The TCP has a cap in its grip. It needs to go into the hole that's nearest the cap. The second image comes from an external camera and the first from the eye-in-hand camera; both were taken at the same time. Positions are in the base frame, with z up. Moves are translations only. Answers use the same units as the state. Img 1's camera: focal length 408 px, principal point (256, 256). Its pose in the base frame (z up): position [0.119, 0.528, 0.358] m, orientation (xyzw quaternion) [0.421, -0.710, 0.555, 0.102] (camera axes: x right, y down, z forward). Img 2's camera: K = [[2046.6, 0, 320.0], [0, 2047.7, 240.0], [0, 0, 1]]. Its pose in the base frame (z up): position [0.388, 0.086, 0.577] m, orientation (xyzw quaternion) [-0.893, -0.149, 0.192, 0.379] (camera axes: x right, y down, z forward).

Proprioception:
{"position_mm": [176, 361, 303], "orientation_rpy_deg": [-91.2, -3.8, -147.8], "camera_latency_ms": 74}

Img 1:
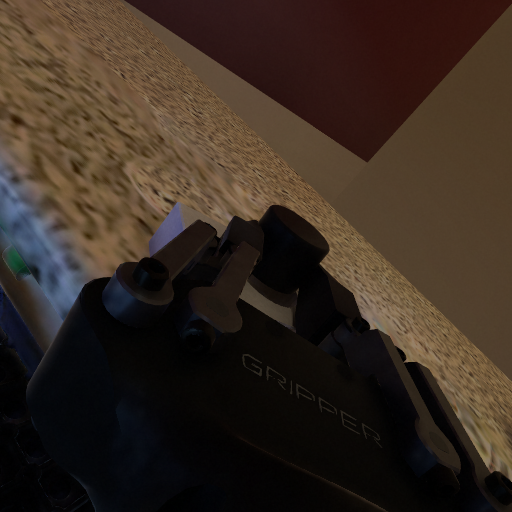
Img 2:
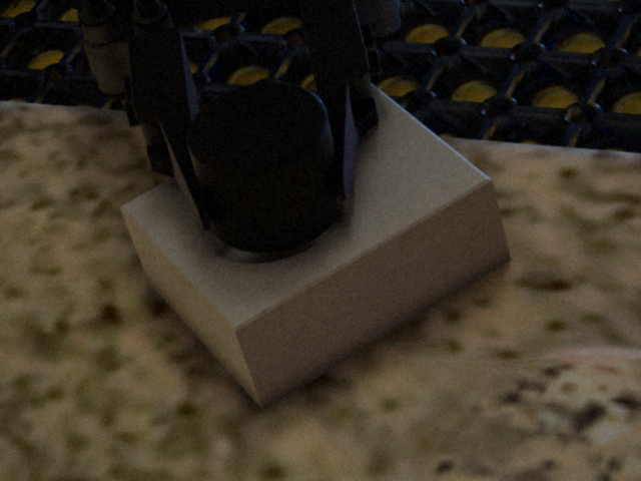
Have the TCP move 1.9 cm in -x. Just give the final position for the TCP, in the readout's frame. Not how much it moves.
[157, 361, 303]
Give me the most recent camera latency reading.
74 ms
